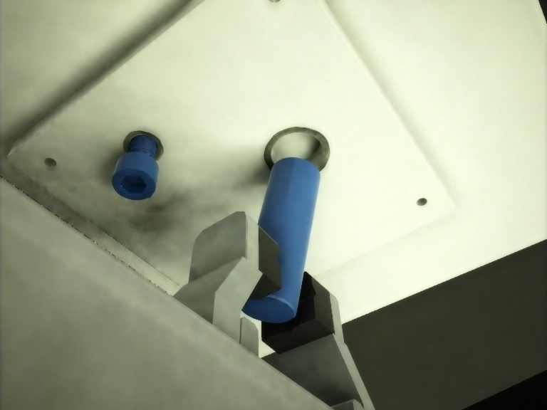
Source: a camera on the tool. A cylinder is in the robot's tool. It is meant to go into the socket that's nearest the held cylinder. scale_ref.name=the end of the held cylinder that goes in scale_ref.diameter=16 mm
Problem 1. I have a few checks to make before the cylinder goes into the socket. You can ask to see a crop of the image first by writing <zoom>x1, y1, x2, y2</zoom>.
<zoom>160, 30, 470, 340</zoom>
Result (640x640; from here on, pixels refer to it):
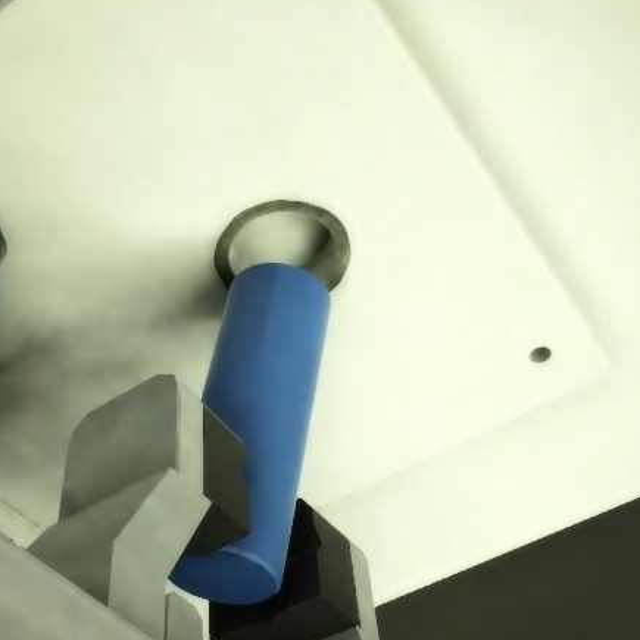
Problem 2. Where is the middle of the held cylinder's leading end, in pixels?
(280, 296)
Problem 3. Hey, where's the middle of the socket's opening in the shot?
(282, 256)
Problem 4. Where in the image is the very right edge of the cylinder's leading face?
(332, 300)
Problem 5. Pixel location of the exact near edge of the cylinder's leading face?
(275, 260)
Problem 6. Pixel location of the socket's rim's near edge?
(278, 211)
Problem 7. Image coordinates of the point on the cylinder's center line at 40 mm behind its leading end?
(233, 517)
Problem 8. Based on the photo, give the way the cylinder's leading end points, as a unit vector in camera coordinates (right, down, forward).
[0.18, -0.77, 0.61]
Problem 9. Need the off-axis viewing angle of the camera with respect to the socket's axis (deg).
37°
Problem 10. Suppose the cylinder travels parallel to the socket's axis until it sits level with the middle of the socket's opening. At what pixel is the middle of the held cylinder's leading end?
(278, 274)
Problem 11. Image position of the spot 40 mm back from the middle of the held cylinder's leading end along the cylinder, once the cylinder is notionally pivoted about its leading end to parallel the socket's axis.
(299, 492)
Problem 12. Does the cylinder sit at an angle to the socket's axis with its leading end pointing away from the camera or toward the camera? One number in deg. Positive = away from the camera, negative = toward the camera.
-8
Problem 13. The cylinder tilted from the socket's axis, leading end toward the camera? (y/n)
yes
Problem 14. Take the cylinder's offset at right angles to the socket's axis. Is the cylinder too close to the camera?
No.
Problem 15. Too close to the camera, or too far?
Too far.
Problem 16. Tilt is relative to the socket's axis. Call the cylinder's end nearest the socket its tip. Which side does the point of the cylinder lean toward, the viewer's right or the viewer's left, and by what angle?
The viewer's right, 13°
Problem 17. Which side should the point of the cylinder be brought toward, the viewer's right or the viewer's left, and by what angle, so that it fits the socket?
The viewer's left, 13°
